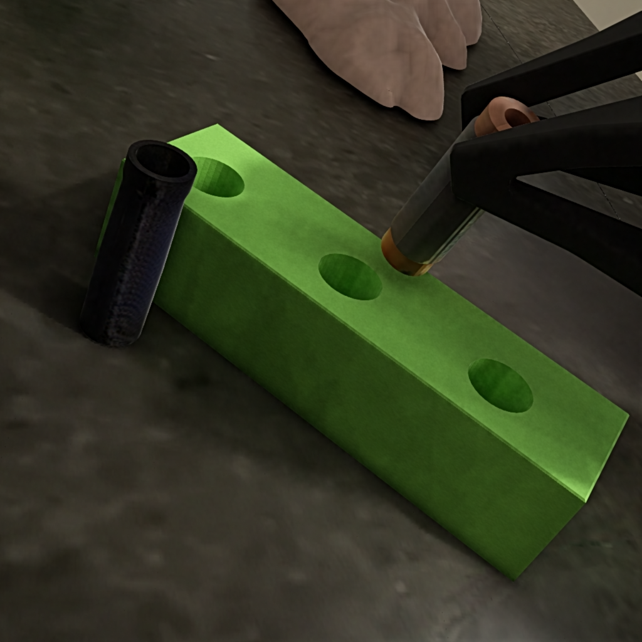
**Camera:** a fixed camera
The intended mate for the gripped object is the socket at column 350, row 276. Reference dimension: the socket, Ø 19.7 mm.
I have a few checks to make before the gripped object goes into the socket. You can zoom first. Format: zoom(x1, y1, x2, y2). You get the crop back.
zoom(260, 80, 520, 340)
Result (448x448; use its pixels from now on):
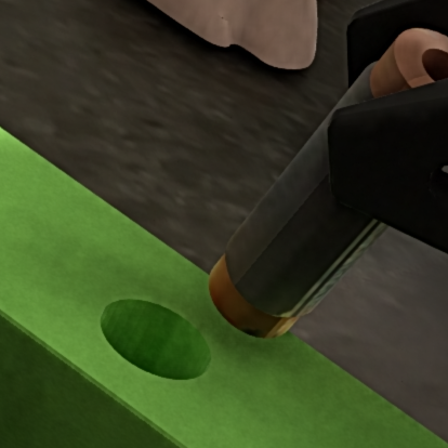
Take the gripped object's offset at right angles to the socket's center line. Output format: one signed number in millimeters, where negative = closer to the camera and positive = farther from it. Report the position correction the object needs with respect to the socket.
-15
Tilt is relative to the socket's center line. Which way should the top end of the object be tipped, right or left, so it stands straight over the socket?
It should be tipped left.
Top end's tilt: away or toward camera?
toward
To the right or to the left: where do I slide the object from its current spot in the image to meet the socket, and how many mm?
To the left, 11 mm
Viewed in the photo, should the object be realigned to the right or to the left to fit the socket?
Left
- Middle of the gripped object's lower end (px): (250, 299)
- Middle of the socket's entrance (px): (156, 338)
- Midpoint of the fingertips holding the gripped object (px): (338, 104)
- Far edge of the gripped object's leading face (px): (266, 270)
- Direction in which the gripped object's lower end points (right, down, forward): [-0.41, 0.51, 0.76]
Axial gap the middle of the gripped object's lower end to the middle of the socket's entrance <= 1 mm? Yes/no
No
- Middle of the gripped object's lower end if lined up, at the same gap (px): (170, 311)
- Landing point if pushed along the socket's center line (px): (235, 325)
